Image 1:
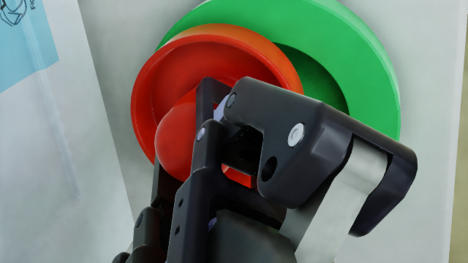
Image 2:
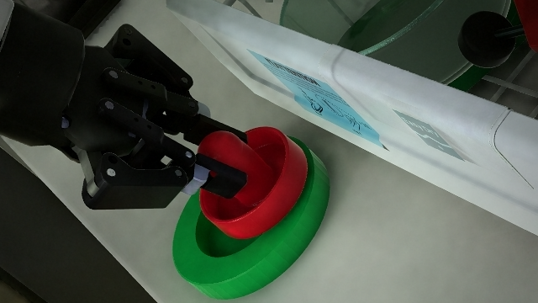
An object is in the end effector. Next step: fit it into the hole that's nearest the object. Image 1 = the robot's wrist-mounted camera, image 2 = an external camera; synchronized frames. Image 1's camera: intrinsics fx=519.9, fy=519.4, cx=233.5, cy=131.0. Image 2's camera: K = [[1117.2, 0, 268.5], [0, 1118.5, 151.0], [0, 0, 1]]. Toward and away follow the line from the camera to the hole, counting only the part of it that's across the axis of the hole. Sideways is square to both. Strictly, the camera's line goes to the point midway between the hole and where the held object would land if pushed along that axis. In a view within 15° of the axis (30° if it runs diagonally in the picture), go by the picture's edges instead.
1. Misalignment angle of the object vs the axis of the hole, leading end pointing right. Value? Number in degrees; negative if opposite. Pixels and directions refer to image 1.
0
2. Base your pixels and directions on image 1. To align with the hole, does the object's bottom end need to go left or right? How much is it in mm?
right, 20.2 mm
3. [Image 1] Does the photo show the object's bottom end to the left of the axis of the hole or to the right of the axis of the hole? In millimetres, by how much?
left, 20.2 mm
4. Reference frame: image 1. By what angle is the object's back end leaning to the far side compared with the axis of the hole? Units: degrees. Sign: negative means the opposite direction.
-4
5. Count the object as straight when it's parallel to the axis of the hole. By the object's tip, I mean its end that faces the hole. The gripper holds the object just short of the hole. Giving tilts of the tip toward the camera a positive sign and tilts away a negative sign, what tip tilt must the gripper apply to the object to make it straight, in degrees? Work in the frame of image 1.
+4°
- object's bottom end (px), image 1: x=223, y=104
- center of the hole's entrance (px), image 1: x=264, y=123
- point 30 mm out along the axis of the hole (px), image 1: x=248, y=154
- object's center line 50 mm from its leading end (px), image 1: x=190, y=150
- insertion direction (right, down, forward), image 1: [0.26, -0.44, 0.86]
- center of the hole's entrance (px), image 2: x=240, y=207
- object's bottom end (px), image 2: x=262, y=190
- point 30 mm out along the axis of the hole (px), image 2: x=212, y=181
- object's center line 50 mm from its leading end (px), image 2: x=213, y=149
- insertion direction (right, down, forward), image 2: [0.60, 0.58, 0.55]
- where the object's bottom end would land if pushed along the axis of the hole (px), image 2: x=264, y=192
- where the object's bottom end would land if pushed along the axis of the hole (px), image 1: x=225, y=102
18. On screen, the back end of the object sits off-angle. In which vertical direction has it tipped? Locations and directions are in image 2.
Down
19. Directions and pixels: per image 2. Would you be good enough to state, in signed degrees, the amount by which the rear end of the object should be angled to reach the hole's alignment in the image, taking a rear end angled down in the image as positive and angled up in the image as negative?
-2°
